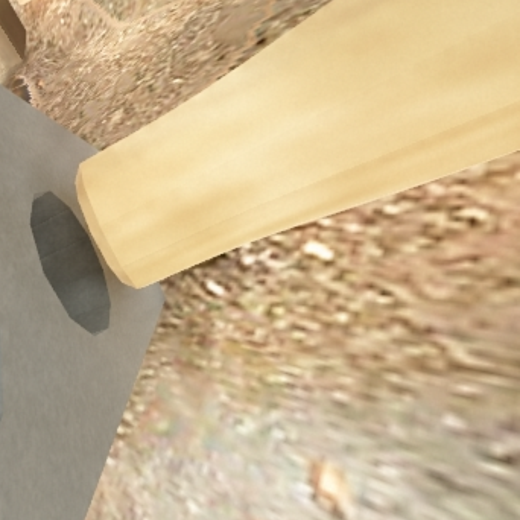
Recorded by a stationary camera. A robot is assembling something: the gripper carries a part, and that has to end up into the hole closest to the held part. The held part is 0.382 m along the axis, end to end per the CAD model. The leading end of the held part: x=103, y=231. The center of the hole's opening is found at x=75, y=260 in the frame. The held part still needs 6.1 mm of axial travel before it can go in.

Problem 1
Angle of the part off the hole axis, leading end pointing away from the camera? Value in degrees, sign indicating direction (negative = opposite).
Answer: -4
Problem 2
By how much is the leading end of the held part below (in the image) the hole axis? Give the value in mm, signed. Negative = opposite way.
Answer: -4
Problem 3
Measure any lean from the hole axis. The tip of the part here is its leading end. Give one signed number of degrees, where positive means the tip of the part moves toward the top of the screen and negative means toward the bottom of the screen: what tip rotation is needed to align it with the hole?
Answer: 2
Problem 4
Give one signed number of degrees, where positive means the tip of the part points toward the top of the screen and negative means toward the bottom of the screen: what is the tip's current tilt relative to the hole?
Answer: -2
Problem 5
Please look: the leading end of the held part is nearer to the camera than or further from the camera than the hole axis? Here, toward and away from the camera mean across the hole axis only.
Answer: Further
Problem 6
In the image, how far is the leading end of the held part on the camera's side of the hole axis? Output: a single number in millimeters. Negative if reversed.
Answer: -9
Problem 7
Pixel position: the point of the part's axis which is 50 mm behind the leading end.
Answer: x=365, y=100
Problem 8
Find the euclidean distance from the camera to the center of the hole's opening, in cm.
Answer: 7.4 cm
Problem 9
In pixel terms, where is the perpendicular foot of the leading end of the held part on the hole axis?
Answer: x=100, y=250
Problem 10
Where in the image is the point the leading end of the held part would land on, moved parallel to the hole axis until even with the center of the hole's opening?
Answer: x=81, y=241
